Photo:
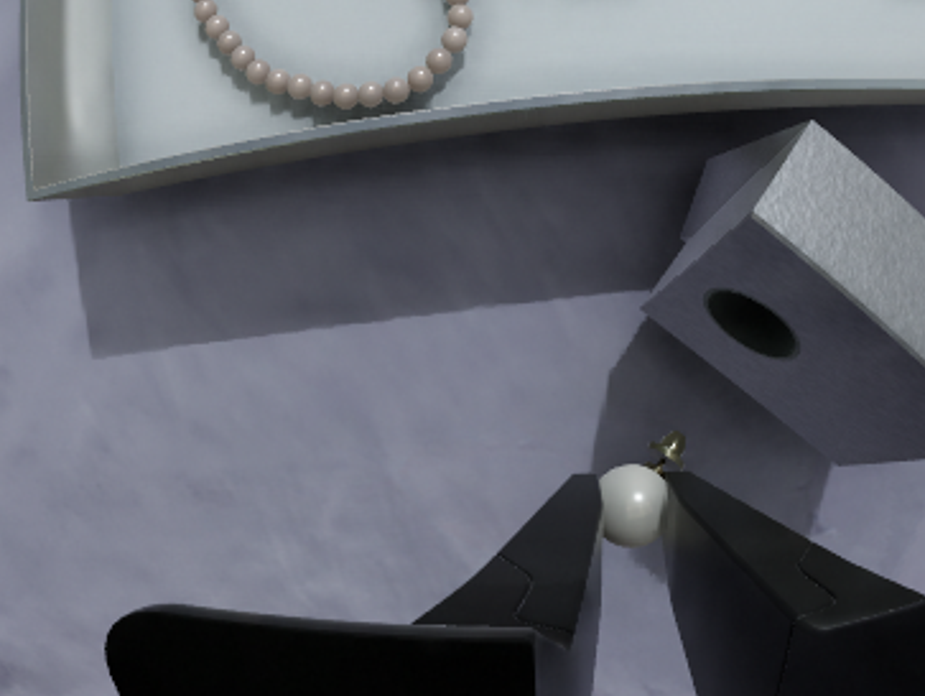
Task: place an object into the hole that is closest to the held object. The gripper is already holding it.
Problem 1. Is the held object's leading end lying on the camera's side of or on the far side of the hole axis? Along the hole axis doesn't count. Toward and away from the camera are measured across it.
Far side
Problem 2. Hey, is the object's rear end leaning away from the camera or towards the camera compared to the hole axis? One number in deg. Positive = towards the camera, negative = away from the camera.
0
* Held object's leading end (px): (680, 433)
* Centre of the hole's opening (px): (751, 325)
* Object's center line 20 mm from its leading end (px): (609, 538)
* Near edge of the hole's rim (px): (763, 305)
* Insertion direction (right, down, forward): [0.58, -0.77, 0.25]
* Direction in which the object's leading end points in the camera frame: [0.58, -0.77, 0.26]
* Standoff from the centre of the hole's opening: 21 mm
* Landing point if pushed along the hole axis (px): (747, 331)
